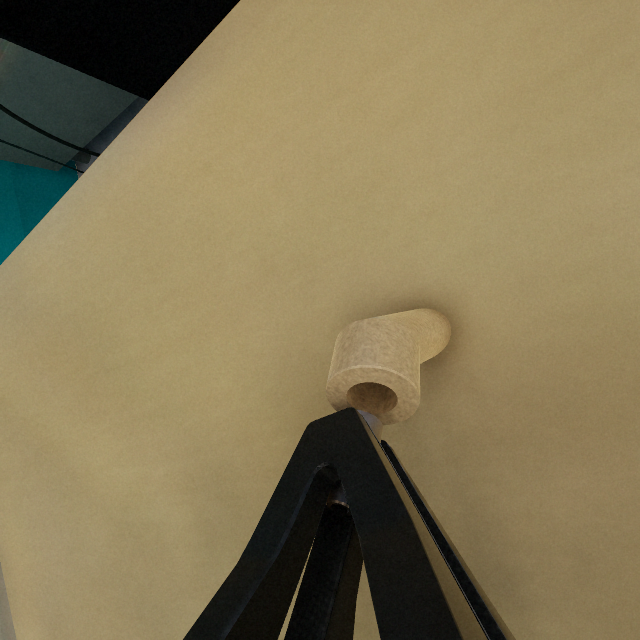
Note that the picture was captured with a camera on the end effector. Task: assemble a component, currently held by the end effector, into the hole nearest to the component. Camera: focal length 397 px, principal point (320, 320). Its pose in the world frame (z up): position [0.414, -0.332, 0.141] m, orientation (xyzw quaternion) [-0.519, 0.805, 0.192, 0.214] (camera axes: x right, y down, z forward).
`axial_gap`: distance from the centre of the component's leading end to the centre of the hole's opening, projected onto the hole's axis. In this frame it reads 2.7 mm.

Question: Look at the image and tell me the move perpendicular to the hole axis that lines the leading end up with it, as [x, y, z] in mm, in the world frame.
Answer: [2.9, -5.7, 2.5]

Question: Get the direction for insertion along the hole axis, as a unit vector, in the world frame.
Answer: [0.65, 0.00, -0.76]

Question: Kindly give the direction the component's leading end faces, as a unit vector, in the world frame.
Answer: [0.62, -0.11, -0.78]

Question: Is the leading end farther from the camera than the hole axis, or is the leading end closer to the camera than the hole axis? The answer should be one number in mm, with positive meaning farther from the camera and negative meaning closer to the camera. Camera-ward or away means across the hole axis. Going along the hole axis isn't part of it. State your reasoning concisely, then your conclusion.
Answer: Leading end at (361, 420), hole at (371, 398)
Gap along the axis ≈ 2.7 mm
Pushed straight in, it lands at (362, 412)
Its miss has a component of 15.0 px farther from the camera
Scale that way ≈ 2.27 px/mm
Offset = 15.0 / 2.27 = 6.6 mm
Answer: 6.6

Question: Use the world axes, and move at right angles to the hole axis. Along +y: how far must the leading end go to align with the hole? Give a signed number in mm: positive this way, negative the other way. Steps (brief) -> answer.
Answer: Move right ≈ 2.0 mm, along [-0.49, -0.77, -0.41]
Move farther from the camera ≈ -6.6 mm, along [-0.59, 0.63, -0.50]
y: 2.0 × -0.77 + -6.6 × 0.63 = -5.7 mm
Answer: -5.7

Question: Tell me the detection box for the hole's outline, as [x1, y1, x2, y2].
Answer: [346, 382, 397, 413]

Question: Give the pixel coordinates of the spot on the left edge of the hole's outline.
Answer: (346, 394)

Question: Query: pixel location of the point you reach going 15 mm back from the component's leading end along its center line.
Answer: (348, 473)

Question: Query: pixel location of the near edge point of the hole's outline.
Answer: (373, 382)

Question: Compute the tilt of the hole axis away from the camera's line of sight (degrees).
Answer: 53

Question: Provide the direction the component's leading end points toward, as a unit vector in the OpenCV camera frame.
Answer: [0.28, -0.68, 0.68]
